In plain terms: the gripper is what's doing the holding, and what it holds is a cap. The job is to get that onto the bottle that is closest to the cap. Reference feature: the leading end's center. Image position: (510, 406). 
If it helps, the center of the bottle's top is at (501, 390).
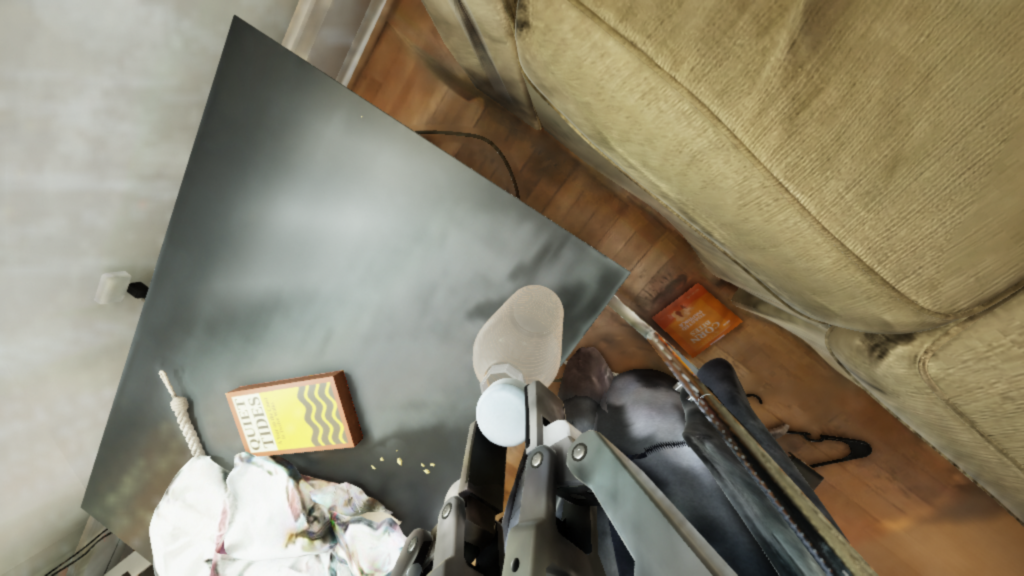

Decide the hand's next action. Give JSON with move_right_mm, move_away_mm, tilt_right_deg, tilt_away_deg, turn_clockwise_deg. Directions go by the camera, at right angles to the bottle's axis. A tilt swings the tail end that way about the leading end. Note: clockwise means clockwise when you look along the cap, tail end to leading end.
{"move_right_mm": -7.6, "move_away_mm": -0.2, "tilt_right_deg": 4, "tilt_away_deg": 11, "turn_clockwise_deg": 0}
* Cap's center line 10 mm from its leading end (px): (506, 413)
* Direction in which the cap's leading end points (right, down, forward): [0.18, 0.04, 0.98]
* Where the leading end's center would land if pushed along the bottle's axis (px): (513, 396)
